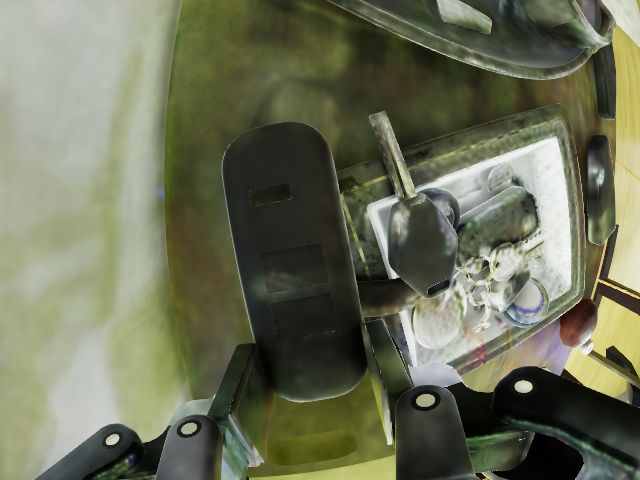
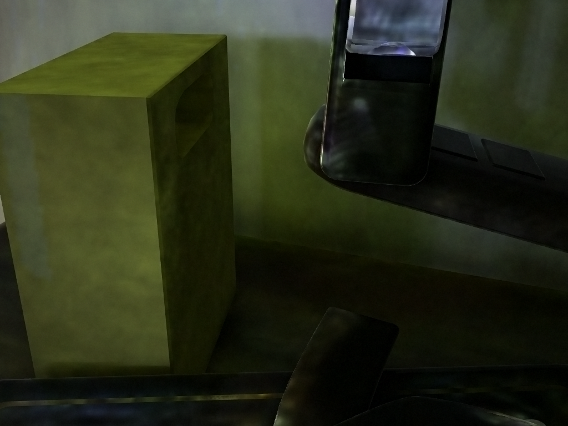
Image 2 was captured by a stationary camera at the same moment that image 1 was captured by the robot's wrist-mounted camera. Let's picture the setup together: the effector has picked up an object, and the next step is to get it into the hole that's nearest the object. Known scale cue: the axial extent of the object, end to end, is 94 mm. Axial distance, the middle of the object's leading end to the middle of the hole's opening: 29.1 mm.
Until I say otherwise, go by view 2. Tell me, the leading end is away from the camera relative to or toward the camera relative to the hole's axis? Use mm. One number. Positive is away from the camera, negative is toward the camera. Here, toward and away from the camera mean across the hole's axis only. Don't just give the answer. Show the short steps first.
View 2: leading end at [306, 130], hole at [196, 111]
View 1: leading end at [322, 396], hole at [311, 448]
Let g be the gap along the axis, d the offset away from view 2's camera, and s the offset downward in view 2
s ≈ 3.6 mm
In view 2 it looks 25.8 mm out along the axis: 0.97 g + 0.25 d = 25.8
In view 1 it looks 9.6 mm across the axis (right is positive): -0.88 d + 0.47 s = 9.6
Solving: g = 28.9 mm, d = -9.0 mm
Answer: -9.0
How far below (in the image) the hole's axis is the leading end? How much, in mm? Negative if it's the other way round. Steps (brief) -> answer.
Leading end at [306, 130], hole at [196, 111]
Gap along the axis ≈ 29.1 mm
Pushed straight in, it lands at [186, 125]
Its miss has a component of 14.9 px down in the image
Scale that way ≈ 4.09 px/mm
Offset = 14.9 / 4.09 = 3.6 mm
Answer: 3.6
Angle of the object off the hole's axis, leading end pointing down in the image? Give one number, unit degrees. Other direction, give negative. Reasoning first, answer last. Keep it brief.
Leading end at [306, 130]
50 mm back along its center line: [513, 187]
If it were straight, that would be at [527, 138]
The difference has a component of 50.3 px down in the image
At about 4.37 px/mm, that's 50.3 / 4.37 = 11.5 mm
Its rear end leans asin(11.5 / 50) = 13° that way, so its leading end points up in the image
Answer: -13
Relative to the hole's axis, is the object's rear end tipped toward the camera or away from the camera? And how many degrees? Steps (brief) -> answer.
If it were straight, the object would be seen about 85° from end-on
It's seen about 89° from end-on
Its rear end leans 89 - 85 = 4° away from the camera, so its leading end points toward the camera
Answer: away, 4°
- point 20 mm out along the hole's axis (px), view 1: [301, 418]
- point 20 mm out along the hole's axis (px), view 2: [274, 113]
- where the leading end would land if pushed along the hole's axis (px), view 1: [334, 442]
